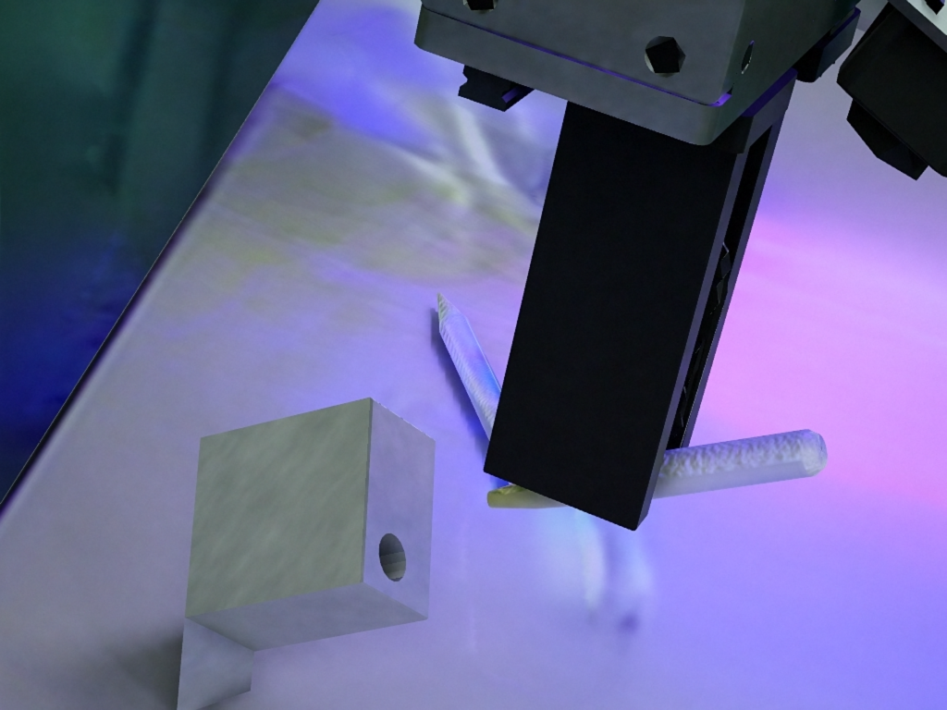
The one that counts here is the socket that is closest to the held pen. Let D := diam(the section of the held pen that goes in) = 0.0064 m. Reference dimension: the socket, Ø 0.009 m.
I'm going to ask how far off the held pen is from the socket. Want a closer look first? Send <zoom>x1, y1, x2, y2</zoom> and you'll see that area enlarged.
<zoom>310, 380, 570, 640</zoom>
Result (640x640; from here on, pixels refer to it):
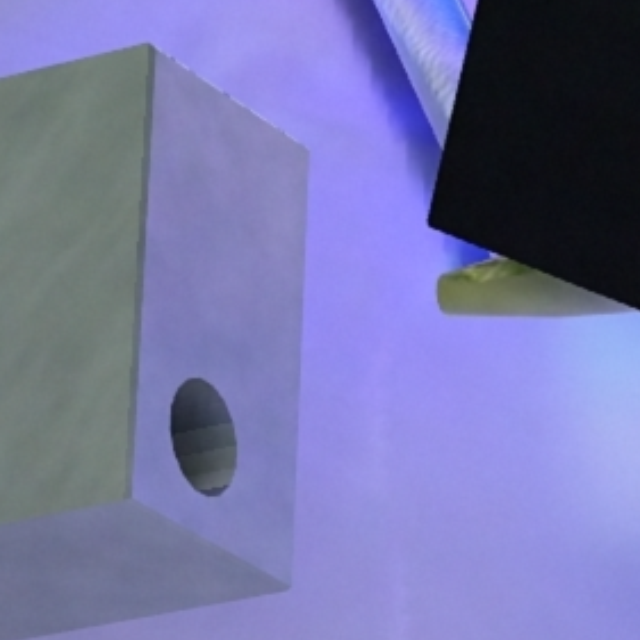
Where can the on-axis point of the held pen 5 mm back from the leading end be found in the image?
(501, 287)
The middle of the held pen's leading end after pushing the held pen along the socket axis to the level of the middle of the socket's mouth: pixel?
(167, 353)
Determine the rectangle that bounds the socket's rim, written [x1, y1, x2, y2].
[169, 377, 237, 497]
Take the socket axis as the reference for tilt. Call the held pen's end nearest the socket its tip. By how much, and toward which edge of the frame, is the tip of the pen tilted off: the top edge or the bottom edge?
3° toward the top edge
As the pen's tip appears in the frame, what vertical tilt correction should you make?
Tip tilted down
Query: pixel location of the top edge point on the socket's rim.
(191, 377)
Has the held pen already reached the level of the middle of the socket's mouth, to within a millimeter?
no
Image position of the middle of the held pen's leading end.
(440, 296)
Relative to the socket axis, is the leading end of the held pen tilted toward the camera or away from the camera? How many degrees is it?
2° toward
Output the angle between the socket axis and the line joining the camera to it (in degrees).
58
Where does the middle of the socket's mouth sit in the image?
(203, 437)
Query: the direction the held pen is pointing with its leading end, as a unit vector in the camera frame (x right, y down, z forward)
[-0.88, 0.15, 0.46]
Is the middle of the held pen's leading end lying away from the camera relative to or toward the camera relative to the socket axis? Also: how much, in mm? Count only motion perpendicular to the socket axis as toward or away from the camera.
2.7 mm toward
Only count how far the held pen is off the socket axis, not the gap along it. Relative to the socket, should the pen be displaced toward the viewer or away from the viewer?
Away from the viewer
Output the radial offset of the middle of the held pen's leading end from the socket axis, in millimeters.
7.2
